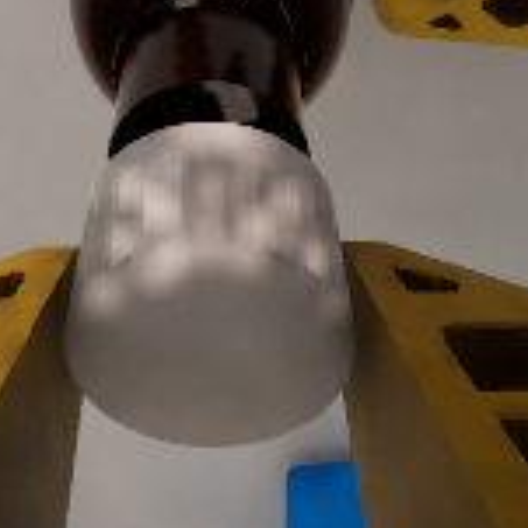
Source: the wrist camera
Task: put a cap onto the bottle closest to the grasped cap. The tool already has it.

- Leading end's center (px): [210, 220]
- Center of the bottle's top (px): [208, 163]
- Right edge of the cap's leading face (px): [334, 223]
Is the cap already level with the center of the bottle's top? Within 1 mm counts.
No
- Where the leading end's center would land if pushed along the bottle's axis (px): [211, 179]
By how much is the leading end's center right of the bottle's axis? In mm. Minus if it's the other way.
0.3
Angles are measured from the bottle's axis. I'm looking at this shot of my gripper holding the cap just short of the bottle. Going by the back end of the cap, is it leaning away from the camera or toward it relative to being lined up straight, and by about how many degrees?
Toward the camera, 2°
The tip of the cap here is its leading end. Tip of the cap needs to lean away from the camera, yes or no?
No
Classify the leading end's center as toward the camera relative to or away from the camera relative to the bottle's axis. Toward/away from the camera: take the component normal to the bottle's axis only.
Away
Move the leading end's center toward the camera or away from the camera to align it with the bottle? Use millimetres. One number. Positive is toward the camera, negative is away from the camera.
2.7
